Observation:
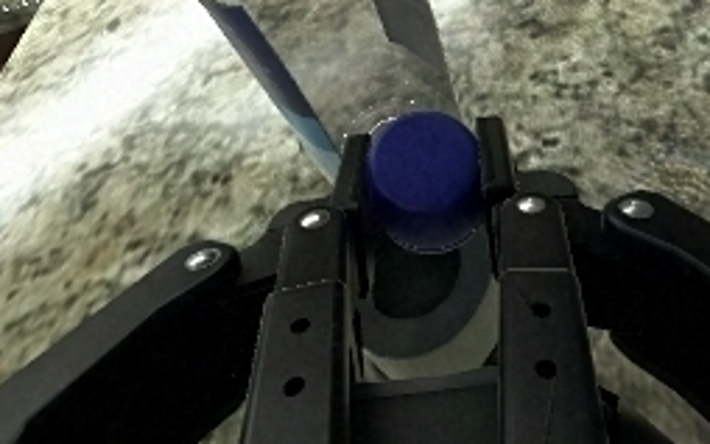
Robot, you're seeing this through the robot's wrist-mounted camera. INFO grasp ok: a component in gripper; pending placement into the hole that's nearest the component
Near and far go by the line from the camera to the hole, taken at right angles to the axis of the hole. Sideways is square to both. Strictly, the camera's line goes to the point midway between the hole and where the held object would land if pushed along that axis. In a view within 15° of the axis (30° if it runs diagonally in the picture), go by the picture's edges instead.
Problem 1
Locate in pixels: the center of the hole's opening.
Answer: x=409, y=260
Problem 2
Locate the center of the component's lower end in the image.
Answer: x=431, y=195
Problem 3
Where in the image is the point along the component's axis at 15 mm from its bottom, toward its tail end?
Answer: x=429, y=170
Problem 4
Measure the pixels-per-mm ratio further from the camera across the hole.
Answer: 3.1
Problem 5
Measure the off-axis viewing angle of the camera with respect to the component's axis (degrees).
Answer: 23°
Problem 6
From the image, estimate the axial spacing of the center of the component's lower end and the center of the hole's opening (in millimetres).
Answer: 36.4 mm
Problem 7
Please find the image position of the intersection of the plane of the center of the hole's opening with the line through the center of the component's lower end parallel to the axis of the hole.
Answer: x=457, y=252
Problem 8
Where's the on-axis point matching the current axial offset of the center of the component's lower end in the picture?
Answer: x=377, y=205
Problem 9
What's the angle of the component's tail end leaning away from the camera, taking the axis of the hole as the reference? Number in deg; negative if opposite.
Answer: -9
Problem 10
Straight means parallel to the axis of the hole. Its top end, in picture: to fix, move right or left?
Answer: left
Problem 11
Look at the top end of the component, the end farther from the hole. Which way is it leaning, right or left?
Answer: Right
